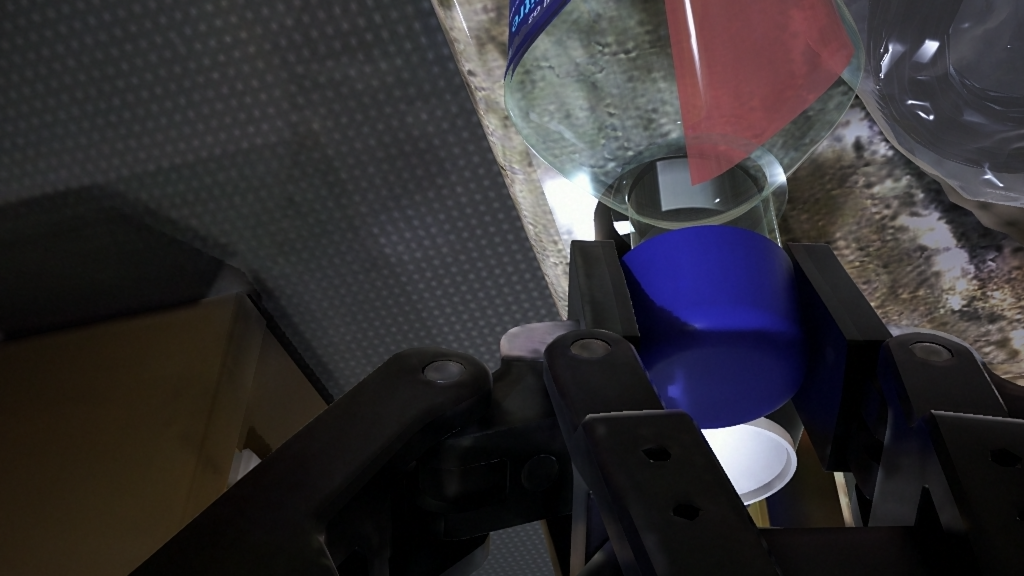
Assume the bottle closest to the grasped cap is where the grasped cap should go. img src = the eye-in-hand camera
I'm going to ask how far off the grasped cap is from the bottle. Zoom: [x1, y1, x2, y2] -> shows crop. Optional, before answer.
[540, 150, 830, 440]
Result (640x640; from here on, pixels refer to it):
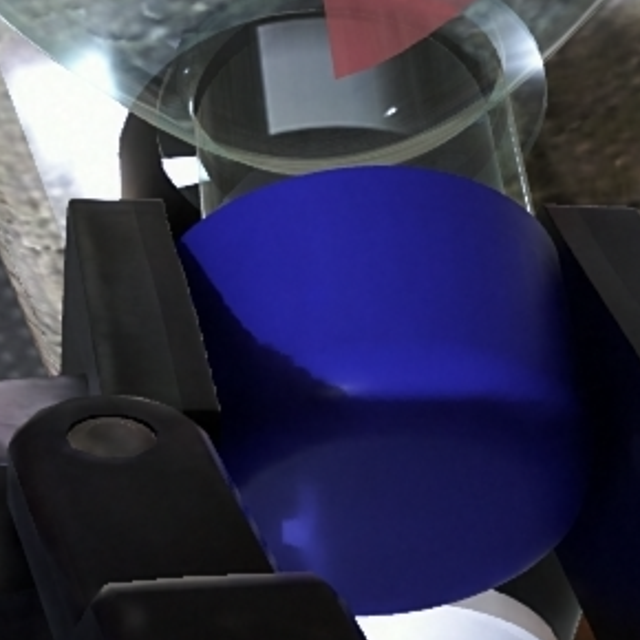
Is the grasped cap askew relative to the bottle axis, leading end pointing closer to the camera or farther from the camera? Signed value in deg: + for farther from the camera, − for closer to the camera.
-1
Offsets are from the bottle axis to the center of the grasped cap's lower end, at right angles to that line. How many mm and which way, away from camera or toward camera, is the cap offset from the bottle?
1.7 mm toward the camera.
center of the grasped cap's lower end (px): (349, 304)
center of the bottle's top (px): (368, 243)
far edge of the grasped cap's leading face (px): (367, 424)
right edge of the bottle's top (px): (537, 219)
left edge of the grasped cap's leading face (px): (144, 334)
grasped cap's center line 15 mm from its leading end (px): (373, 466)
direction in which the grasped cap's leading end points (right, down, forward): [0.00, -0.77, 0.64]
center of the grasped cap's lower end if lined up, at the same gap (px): (379, 314)
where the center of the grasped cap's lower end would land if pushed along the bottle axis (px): (339, 233)
